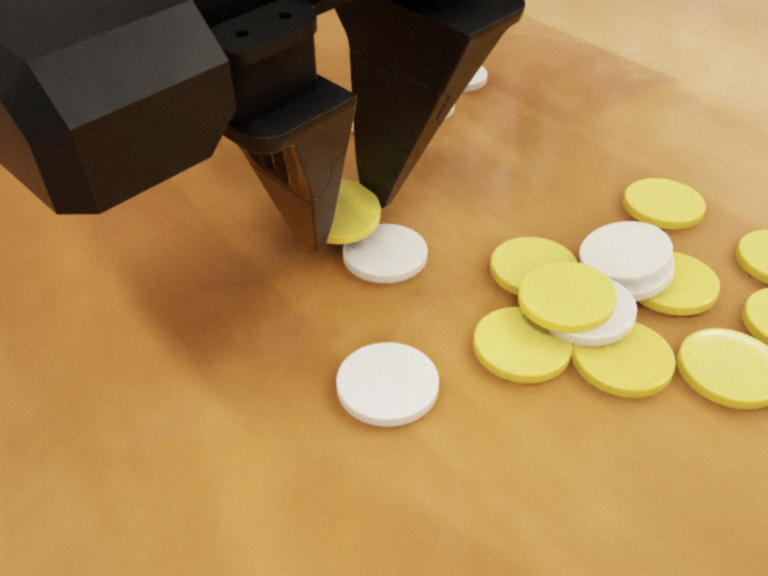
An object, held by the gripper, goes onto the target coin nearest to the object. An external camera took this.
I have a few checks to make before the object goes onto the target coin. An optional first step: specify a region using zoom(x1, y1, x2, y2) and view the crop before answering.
zoom(240, 100, 500, 360)
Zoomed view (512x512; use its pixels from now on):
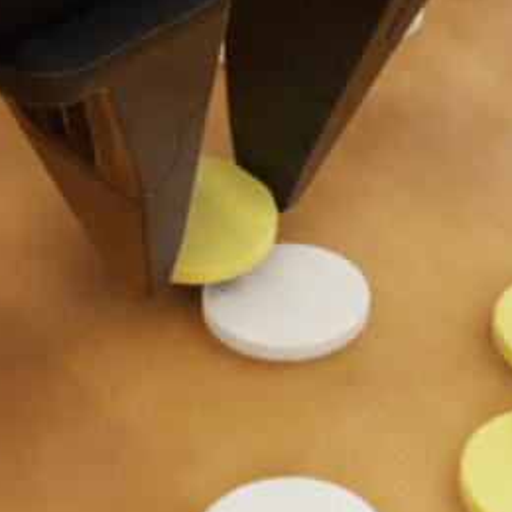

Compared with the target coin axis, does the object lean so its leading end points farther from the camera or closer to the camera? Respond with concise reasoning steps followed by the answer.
If it were straight, the object would be seen about 55° from end-on
It's seen about 46° from end-on
Its tail end leans 55 - 46 = 9° closer to the camera, so its leading end points farther from the camera
Answer: Farther

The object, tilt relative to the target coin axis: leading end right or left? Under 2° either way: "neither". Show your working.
Leading end at (193, 225)
10 mm back along its center line: (194, 181)
If it were straight, that would be at (190, 176)
The difference has a component of 3.7 px right
At about 6.02 px/mm, that's 3.7 / 6.02 = 0.6 mm
Its tail end leans asin(0.6 / 10) = 3° that way, so its leading end points left
Answer: Left

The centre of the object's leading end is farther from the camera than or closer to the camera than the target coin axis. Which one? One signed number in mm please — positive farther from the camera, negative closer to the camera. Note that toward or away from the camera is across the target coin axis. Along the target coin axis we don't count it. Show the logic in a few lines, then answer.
Leading end at (193, 225), target coin at (285, 291)
Gap along the axis ≈ 7.4 mm
Pushed straight on, it lands at (195, 260)
Its miss has a component of 33.4 px farther from the camera
Scale that way ≈ 3.52 px/mm
Offset = 33.4 / 3.52 = 9.5 mm
Answer: 9.5
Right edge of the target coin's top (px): (370, 289)
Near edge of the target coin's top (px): (289, 345)
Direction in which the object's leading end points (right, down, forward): [-0.06, 0.65, 0.76]
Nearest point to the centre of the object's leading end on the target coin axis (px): (285, 256)
